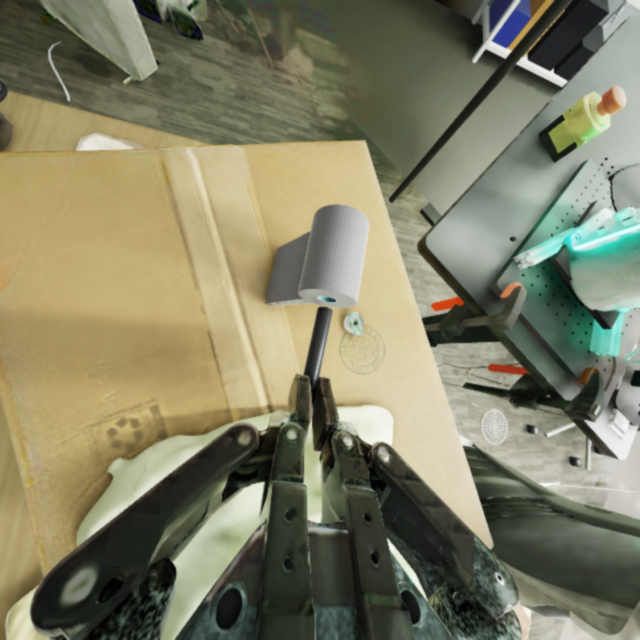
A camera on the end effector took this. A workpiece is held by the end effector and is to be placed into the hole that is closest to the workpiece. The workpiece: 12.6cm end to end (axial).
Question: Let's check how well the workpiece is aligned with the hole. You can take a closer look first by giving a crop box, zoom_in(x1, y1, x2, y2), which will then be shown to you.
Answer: zoom_in(260, 270, 360, 370)
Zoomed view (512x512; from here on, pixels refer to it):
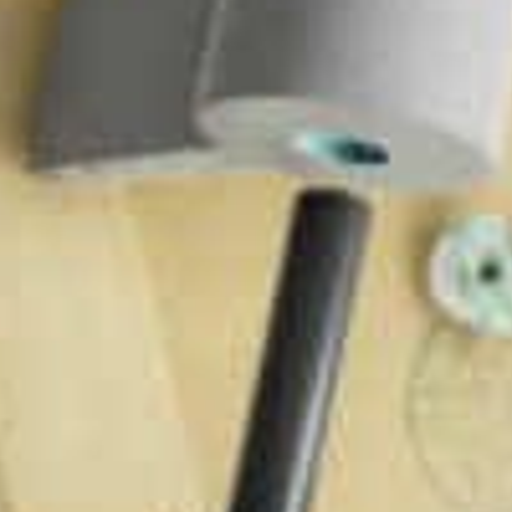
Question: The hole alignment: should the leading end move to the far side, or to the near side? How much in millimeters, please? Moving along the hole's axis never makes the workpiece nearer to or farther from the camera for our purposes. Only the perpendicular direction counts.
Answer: Can't tell exactly from this view: probably between 6.0 mm to the near side and 5.0 mm to the far side. I'd look again from closer, or from another side.
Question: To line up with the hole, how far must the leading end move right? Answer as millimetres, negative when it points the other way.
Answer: 0.0
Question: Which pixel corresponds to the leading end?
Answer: [336, 192]
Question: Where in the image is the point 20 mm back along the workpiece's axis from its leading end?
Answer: [305, 342]
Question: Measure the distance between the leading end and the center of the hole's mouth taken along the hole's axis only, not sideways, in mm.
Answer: 5.3 mm
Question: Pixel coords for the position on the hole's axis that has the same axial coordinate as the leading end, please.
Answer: [337, 190]
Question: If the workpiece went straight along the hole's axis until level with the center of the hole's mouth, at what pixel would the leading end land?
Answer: [343, 154]
